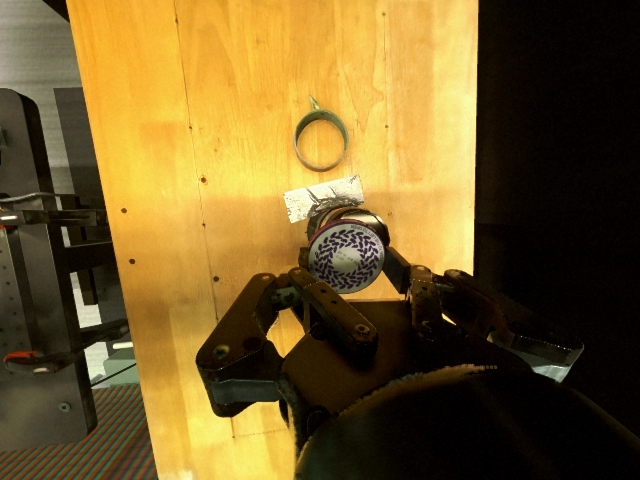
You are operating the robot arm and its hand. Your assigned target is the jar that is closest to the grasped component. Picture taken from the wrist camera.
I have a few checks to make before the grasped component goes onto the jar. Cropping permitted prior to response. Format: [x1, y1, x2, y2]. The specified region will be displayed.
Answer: [220, 180, 420, 380]
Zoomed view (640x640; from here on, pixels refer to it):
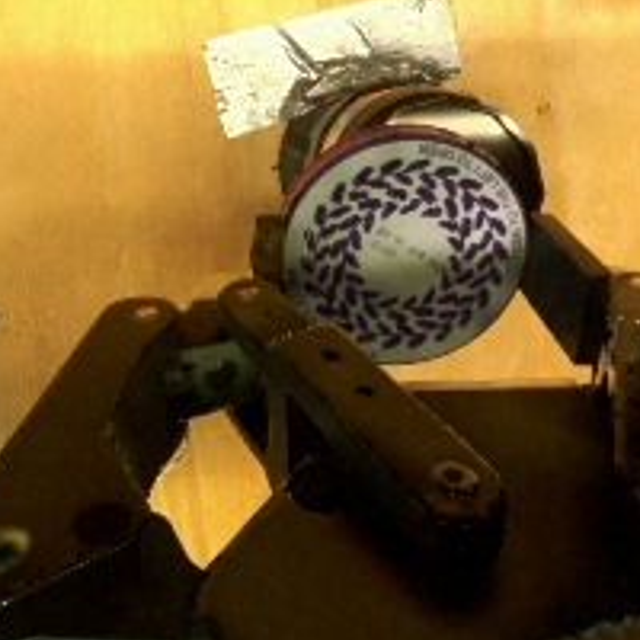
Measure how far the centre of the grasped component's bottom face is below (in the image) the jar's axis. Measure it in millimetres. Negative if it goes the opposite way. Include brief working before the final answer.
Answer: Leading end at [398, 243], jar at [449, 194]
Gap along the axis ≈ 25.6 mm
Pushed straight on, it lands at [383, 227]
Its miss has a component of 32.4 px toward the bottom of the picture
Scale that way ≈ 3.2 px/mm
Offset = 32.4 / 3.2 = 10.1 mm
So: 10.1
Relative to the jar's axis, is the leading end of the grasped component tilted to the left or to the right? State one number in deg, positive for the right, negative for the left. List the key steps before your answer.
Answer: Leading end at [398, 243]
10 mm back along its center line: [406, 260]
If it were straight, that would be at [405, 251]
The difference has a component of 0.6 px to the right
At about 3.91 px/mm, that's 0.6 / 3.91 = 0.2 mm
Its tail end leans asin(0.2 / 10) = 1° that way, so its leading end points to the left
So: -1
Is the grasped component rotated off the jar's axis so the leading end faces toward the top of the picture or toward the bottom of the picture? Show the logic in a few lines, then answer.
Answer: Leading end at [398, 243]
10 mm back along its center line: [406, 260]
If it were straight, that would be at [405, 251]
The difference has a component of 8.8 px toward the bottom of the picture
At about 3.88 px/mm, that's 8.8 / 3.88 = 2.3 mm
Its tail end leans asin(2.3 / 10) = 13° that way, so its leading end points toward the top of the picture
So: Up
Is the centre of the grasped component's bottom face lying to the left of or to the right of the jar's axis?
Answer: Left
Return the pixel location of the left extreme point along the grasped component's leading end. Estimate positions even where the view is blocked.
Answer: [273, 246]
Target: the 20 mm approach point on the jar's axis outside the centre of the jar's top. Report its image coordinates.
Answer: [468, 203]
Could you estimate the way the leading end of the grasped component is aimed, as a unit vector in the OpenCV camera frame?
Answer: [-0.07, -0.33, 0.94]
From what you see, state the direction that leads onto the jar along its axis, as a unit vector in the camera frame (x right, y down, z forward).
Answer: [-0.06, -0.11, 0.99]
